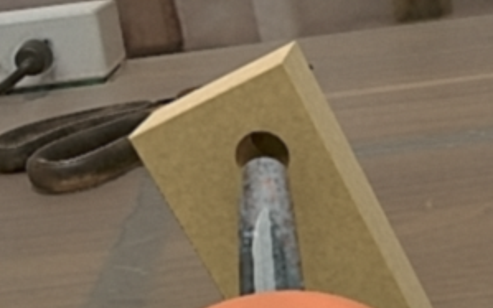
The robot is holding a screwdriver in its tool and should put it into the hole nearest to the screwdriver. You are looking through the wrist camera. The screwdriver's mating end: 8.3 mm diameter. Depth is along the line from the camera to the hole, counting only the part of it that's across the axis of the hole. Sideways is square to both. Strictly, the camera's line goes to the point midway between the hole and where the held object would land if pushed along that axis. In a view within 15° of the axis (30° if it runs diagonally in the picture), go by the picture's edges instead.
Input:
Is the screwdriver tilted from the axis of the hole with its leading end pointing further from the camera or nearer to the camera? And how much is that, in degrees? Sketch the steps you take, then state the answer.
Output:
Leading end at (263, 180)
20 mm back along its center line: (269, 251)
If it were straight, that would be at (239, 233)
The difference has a component of 5.8 px further from the camera
At about 6.59 px/mm, that's 5.8 / 6.59 = 0.9 mm
Its back end leans asin(0.9 / 20) = 3° that way, so its leading end points nearer to the camera
Answer: Nearer, 3°
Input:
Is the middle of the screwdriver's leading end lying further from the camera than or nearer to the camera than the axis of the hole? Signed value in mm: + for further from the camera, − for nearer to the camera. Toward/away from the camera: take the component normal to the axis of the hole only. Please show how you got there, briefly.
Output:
Leading end at (263, 180), hole at (262, 157)
Gap along the axis ≈ 17.2 mm
Pushed straight in, it lands at (279, 145)
Its miss has a component of 17.8 px nearer to the camera
Scale that way ≈ 5.29 px/mm
Offset = 17.8 / 5.29 = 3.4 mm
Answer: -3.4
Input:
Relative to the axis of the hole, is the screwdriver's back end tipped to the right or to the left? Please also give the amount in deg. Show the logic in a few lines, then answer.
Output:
Leading end at (263, 180)
20 mm back along its center line: (269, 251)
If it were straight, that would be at (239, 233)
The difference has a component of 35.1 px to the right
At about 7.4 px/mm, that's 35.1 / 7.4 = 4.7 mm
Its back end leans asin(4.7 / 20) = 14° that way, so its leading end points to the left
Answer: Right, 14°
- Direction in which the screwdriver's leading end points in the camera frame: [-0.05, -0.51, 0.86]
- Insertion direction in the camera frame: [0.15, -0.38, 0.91]
